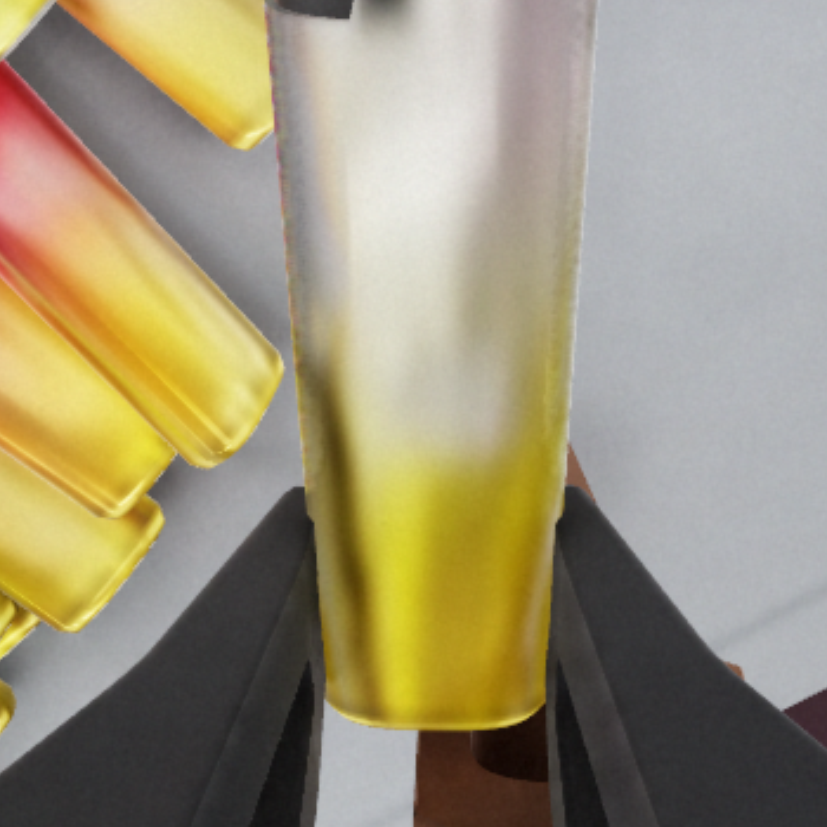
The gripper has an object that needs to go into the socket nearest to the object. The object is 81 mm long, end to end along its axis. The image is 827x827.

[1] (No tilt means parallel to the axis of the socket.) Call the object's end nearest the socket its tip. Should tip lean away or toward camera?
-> toward

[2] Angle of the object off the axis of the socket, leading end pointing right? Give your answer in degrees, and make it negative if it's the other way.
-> -1

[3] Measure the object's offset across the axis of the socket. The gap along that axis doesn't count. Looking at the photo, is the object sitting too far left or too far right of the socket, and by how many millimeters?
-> Too far left, 14 mm

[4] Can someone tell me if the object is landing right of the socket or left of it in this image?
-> It's landing left of it.

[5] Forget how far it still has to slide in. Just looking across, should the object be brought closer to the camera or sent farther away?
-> farther away

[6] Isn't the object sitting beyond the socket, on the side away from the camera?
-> No

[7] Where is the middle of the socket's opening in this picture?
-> (590, 734)

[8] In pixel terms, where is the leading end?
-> (437, 690)

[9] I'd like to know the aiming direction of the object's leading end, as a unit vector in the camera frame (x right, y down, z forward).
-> [-0.02, 0.83, 0.56]

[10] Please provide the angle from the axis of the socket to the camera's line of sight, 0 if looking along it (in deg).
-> 48°

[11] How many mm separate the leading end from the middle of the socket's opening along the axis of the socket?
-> 5 mm

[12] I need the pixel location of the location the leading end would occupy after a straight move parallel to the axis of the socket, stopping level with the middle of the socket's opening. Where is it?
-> (437, 736)
